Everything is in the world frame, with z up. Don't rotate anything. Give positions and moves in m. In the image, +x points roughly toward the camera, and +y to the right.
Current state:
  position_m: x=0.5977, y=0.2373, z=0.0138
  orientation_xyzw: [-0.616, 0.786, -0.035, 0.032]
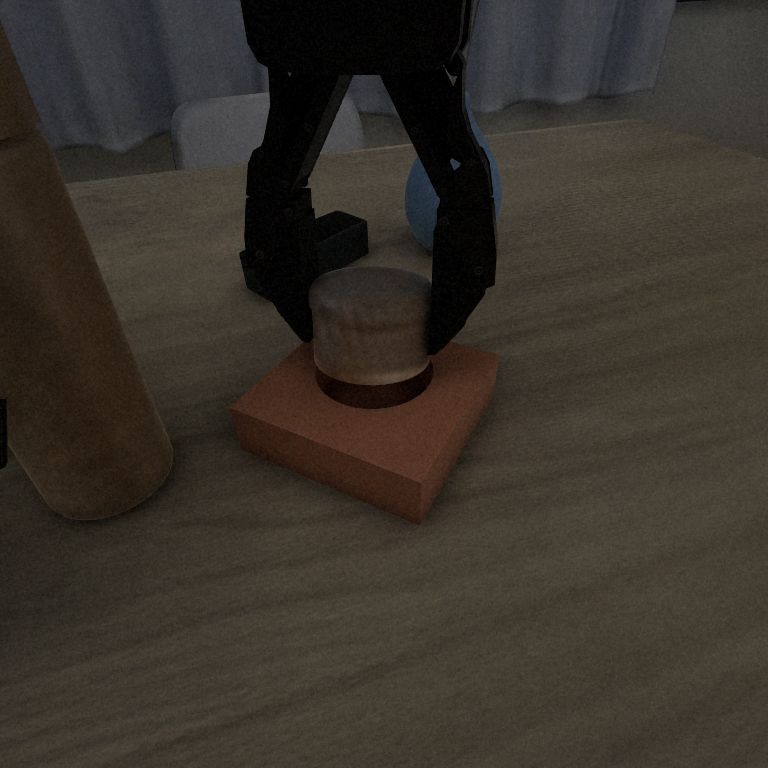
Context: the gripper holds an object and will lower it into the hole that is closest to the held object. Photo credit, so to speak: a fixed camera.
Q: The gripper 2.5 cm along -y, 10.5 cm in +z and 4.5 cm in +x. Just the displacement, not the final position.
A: x=0.0450, y=-0.0250, z=0.1050

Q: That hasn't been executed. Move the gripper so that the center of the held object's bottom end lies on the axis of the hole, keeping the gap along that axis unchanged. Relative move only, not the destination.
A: x=0.0012, y=0.0008, z=0.0000

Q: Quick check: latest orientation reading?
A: [-0.616, 0.786, -0.035, 0.032]
